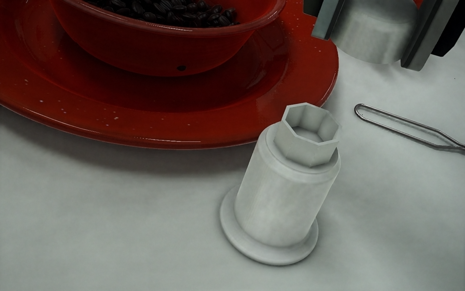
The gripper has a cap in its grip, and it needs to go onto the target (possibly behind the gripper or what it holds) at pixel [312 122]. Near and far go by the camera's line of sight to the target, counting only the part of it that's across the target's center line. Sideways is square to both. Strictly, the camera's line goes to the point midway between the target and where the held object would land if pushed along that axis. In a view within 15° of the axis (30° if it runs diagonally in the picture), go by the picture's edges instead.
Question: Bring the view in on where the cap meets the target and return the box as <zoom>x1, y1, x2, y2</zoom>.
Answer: <zoom>220, 0, 460, 240</zoom>
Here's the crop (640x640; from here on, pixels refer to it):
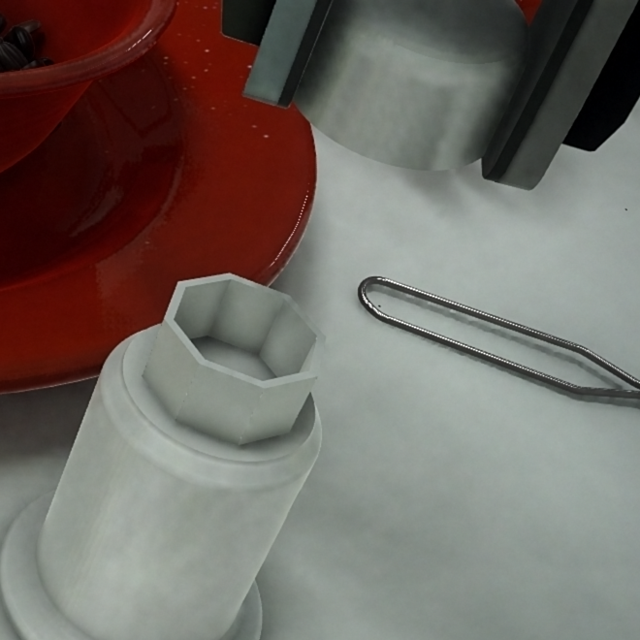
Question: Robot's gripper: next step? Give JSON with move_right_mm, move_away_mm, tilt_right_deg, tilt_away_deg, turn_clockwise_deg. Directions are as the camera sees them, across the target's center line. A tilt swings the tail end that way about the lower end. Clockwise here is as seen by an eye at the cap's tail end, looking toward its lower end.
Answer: {"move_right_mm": -5.3, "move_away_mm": -19.8, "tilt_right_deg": 1, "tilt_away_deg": 7, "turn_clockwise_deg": 0}
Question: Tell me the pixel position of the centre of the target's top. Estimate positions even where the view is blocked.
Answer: [246, 327]
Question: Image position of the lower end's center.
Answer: [391, 97]
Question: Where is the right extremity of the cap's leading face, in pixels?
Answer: [495, 138]
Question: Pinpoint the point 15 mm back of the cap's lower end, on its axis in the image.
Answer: [431, 9]
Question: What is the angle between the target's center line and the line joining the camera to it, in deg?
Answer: 53.7°
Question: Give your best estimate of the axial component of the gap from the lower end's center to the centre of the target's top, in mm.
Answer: 34.0 mm
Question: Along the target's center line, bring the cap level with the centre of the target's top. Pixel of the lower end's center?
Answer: [307, 275]
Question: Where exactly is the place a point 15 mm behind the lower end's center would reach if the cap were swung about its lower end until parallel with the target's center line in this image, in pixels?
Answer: [434, 4]
